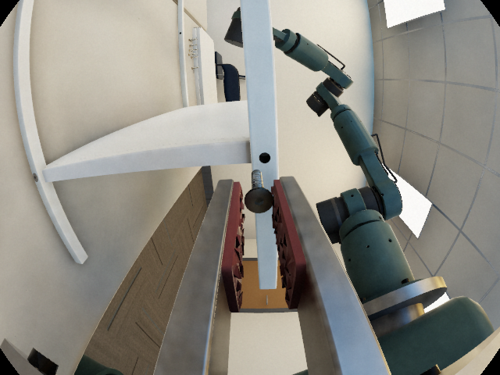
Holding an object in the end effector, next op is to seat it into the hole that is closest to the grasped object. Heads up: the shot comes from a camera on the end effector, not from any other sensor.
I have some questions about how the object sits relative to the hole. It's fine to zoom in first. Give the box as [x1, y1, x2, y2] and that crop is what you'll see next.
[220, 150, 320, 250]
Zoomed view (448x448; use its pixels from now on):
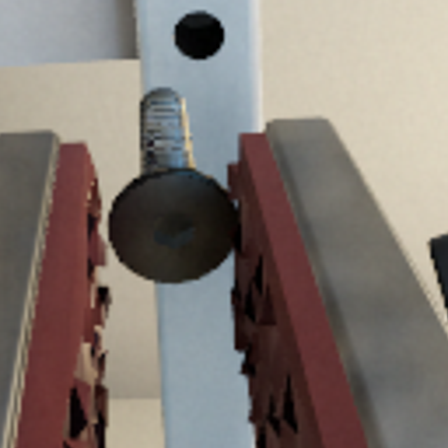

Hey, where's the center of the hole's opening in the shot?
(198, 35)

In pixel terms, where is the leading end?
(161, 107)

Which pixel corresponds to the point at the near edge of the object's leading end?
(161, 85)

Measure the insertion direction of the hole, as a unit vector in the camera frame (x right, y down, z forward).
[0.05, -0.46, 0.89]

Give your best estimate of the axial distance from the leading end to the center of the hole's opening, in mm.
20.5

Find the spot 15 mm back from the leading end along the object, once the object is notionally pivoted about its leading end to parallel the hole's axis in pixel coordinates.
(158, 175)

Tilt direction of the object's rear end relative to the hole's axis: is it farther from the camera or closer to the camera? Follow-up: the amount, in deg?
2° closer

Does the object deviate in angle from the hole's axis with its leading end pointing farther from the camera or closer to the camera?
Farther

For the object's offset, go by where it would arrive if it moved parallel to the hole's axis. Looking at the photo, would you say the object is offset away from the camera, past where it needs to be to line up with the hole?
Yes

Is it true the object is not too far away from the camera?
No
